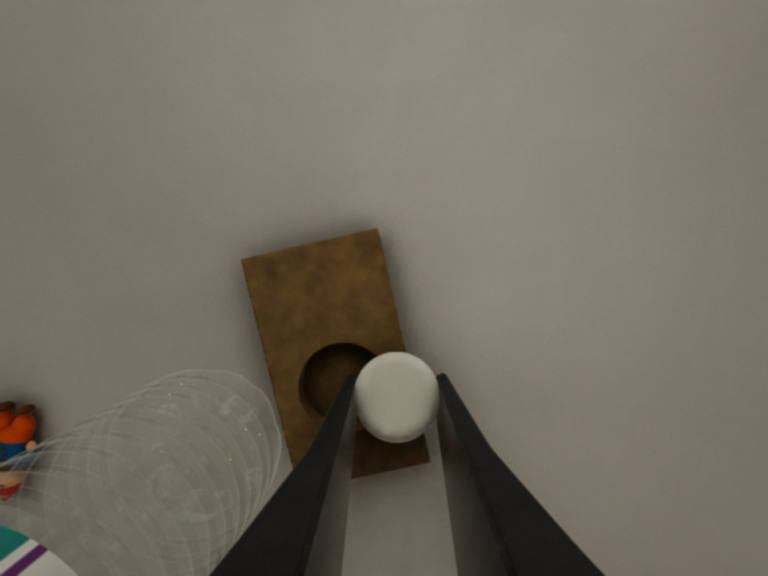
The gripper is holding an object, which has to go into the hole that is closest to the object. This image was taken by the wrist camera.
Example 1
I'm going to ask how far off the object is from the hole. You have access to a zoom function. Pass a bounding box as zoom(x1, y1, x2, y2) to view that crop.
zoom(200, 206, 570, 576)
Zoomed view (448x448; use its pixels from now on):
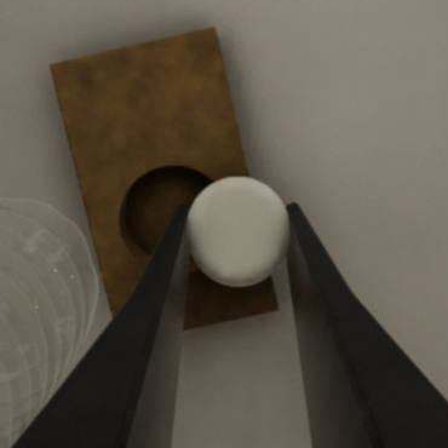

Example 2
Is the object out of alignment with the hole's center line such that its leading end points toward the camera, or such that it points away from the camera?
away

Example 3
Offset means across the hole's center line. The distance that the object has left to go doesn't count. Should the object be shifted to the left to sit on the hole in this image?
Yes

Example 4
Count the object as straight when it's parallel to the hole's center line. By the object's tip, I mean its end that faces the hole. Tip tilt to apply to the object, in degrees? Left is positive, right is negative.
+4°

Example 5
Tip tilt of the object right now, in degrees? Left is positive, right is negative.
-4°
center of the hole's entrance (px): x=174, y=220
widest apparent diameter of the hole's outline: 111 px
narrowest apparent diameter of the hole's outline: 108 px
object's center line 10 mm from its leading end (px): x=238, y=228
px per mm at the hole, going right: 3.3
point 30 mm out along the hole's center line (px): x=158, y=263
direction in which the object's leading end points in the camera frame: [0.01, 0.40, 0.92]
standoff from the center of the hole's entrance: 8.7 mm
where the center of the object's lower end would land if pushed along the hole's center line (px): x=237, y=221
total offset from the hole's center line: 19.2 mm
